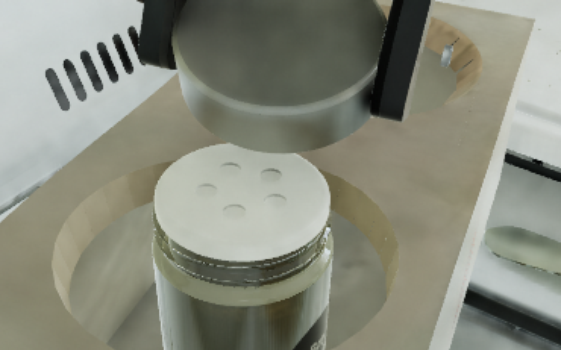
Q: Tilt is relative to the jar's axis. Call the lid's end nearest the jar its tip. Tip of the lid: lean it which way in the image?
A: Left
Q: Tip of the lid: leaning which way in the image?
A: Right
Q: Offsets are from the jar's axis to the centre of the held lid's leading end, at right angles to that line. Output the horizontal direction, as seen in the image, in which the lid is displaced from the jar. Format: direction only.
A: right
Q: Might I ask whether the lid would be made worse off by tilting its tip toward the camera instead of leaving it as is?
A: No
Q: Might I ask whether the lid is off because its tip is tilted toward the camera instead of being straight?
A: No
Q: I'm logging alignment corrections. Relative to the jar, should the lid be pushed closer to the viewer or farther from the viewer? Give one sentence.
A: It should be pushed closer to the viewer.
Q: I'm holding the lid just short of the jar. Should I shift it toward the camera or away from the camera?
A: I should shift it toward the camera.
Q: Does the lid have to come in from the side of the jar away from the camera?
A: Yes
